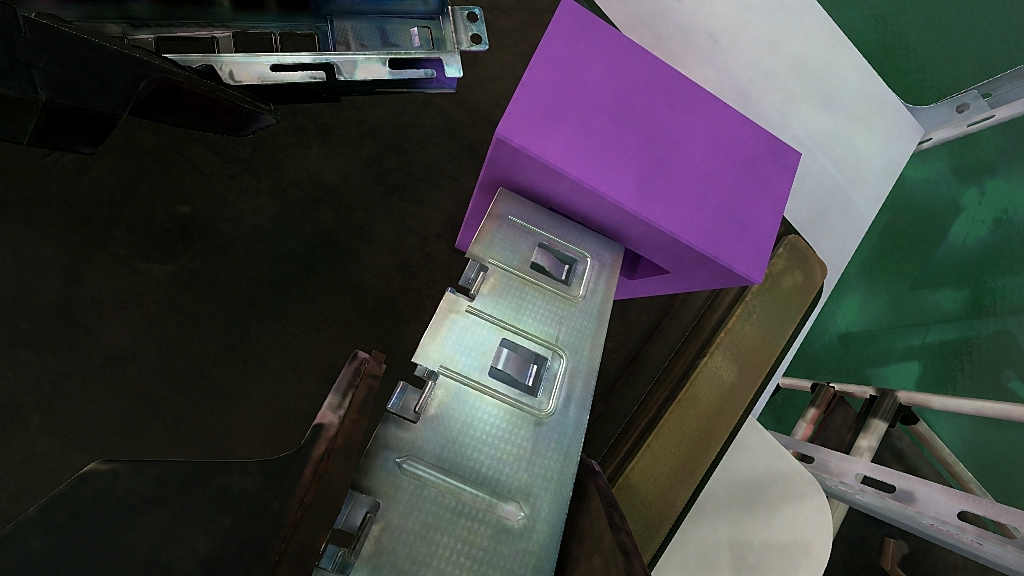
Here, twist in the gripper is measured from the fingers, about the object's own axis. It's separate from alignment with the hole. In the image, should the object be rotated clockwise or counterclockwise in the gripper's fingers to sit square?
clockwise
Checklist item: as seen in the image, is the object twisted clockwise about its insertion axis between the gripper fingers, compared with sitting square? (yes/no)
No
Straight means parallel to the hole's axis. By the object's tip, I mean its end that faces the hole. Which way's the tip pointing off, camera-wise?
Away from the camera.
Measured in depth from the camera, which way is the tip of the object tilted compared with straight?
Away from the camera
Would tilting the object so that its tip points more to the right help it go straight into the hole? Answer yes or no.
yes
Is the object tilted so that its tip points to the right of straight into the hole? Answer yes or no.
no
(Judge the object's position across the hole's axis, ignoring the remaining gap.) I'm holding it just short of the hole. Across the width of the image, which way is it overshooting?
To the left.
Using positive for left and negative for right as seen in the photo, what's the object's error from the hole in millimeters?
+11.4 mm
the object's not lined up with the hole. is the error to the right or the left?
to the left
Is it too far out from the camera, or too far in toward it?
Too far in toward the camera, 7.9 mm.
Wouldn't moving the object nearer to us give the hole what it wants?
No
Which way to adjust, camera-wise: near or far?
Far.
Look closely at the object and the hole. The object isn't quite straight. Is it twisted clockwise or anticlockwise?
anticlockwise
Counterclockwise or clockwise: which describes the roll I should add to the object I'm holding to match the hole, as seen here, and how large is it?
Clockwise, 6.7°.
